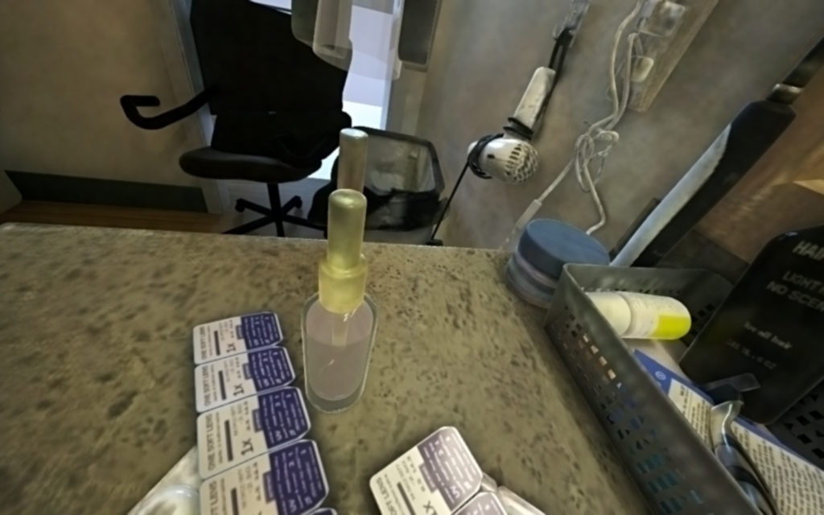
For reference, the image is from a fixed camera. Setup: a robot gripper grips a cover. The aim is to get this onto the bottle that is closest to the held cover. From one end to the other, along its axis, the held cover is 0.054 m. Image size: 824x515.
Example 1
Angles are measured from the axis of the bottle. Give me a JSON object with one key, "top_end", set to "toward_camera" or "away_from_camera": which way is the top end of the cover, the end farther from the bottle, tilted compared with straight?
{"top_end": "away_from_camera"}
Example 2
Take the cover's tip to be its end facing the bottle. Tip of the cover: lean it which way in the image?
Right
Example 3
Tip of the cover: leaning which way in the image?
Left
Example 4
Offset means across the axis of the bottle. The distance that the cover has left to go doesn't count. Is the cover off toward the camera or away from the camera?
away from the camera
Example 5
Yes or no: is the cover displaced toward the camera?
No
